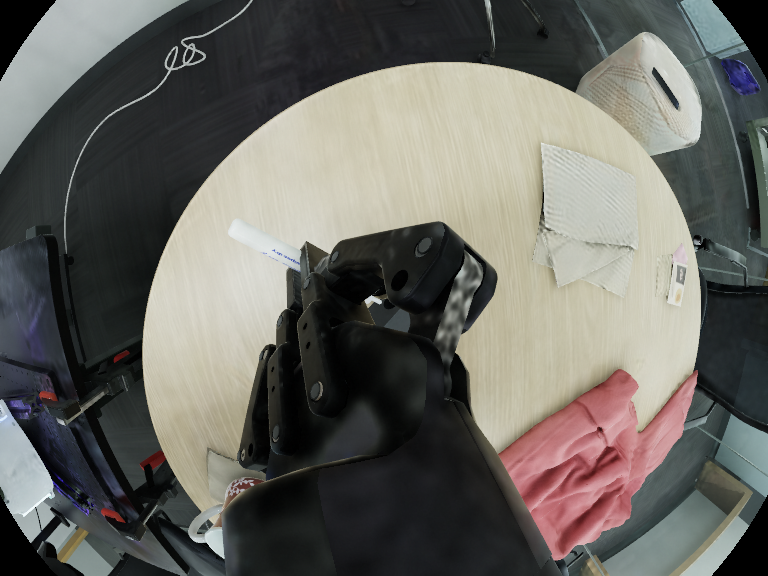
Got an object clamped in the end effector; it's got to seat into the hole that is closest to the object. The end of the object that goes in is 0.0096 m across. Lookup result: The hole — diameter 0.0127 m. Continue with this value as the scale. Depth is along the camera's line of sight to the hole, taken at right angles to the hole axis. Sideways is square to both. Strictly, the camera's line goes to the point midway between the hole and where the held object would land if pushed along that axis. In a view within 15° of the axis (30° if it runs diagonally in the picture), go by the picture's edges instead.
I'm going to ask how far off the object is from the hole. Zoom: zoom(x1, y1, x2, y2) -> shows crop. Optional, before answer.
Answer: zoom(340, 270, 440, 370)
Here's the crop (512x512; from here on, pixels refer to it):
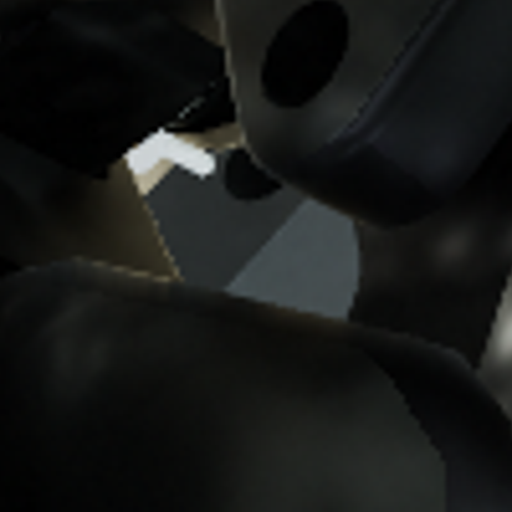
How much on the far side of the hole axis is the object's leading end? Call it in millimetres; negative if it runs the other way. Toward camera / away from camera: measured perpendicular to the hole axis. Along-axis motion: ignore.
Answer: -16.3
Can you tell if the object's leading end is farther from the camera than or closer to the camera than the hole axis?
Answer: Closer
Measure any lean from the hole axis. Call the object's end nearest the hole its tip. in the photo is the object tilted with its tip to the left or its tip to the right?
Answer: right
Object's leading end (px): (210, 167)
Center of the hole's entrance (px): (261, 163)
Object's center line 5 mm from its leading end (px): (181, 153)
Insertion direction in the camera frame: [0.51, 0.58, 0.64]
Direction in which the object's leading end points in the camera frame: [0.72, 0.39, 0.58]
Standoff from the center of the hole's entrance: 20.2 mm
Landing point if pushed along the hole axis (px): (288, 250)
